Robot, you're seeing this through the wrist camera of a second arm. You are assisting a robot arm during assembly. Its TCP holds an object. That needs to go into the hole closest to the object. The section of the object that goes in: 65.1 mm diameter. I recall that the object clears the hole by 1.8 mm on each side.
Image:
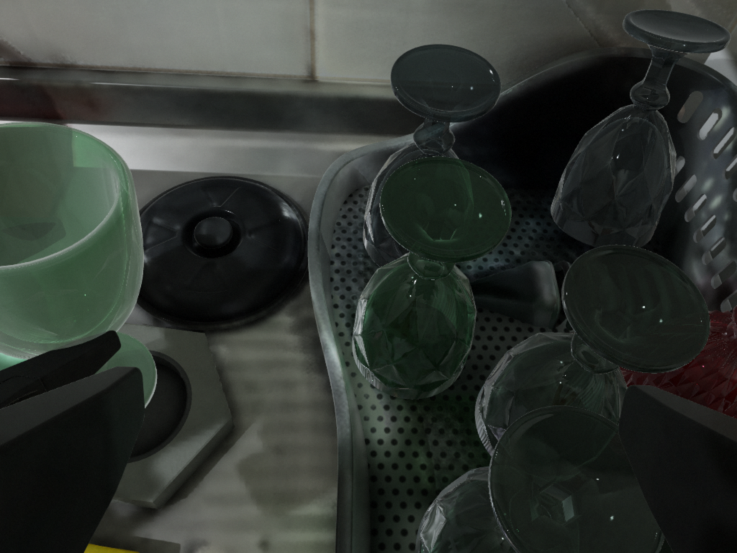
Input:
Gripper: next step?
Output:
Swing the object's rear end 5° to the left and 4° toward the bottom of the picture, pivoting on its leading end. Shift the object 9 mm to the right and 1 mm toward the top of the picture. Then slide it straight in.

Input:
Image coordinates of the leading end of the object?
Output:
(97, 383)

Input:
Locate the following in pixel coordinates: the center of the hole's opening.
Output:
(130, 403)

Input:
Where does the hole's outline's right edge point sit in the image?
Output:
(186, 404)

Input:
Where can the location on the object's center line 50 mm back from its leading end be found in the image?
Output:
(76, 336)

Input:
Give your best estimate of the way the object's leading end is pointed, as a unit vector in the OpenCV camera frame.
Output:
[-0.15, 0.61, 0.78]

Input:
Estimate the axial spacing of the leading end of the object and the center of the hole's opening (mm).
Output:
34 mm

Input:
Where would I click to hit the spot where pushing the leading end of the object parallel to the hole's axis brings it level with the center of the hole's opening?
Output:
(115, 405)

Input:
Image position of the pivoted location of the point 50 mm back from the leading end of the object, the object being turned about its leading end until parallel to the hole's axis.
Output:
(64, 343)
